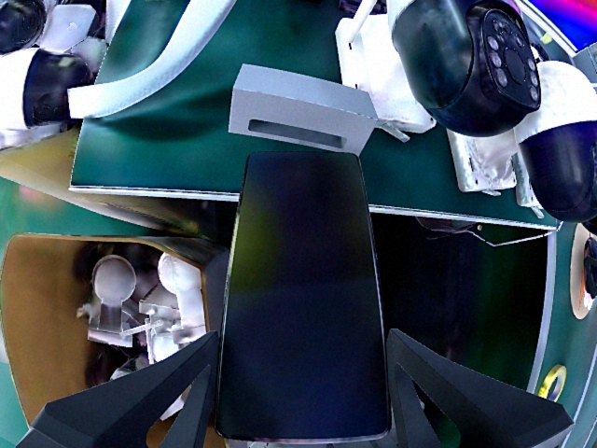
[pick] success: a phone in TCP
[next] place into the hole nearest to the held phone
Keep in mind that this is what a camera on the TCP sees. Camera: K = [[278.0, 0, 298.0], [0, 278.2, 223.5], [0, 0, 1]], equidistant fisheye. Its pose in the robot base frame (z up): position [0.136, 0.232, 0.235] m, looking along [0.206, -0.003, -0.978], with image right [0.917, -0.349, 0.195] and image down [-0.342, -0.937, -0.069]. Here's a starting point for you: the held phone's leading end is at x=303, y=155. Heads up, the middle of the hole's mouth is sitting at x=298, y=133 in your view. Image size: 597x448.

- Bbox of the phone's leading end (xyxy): [250, 150, 355, 162]
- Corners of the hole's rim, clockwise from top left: x=249, y=118, x=348, y=138, x=343, y=149, x=247, y=130
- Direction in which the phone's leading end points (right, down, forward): [0.01, -0.83, 0.56]
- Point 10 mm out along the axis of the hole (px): x=298, y=142
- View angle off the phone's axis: 42°
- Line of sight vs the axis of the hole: 37°
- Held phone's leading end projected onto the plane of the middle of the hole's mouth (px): x=302, y=130
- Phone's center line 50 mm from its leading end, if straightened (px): x=304, y=219
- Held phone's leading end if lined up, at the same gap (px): x=298, y=158
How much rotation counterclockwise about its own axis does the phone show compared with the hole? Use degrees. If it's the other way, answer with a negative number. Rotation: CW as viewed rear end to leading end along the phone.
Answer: 14
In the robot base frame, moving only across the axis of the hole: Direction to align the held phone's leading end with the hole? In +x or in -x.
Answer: -x
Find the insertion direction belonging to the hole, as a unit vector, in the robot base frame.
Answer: [0.40, 0.77, -0.49]
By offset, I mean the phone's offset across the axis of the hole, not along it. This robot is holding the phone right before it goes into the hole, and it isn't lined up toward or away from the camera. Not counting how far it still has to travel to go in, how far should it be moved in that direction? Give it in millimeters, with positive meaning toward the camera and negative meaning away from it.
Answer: -2.6 mm
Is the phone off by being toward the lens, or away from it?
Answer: Toward the lens, 2.6 mm.
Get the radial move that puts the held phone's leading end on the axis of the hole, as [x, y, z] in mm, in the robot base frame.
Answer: [-2.7, -0.4, -2.8]
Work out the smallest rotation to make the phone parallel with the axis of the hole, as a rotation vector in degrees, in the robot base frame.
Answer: [0, 0, 0]
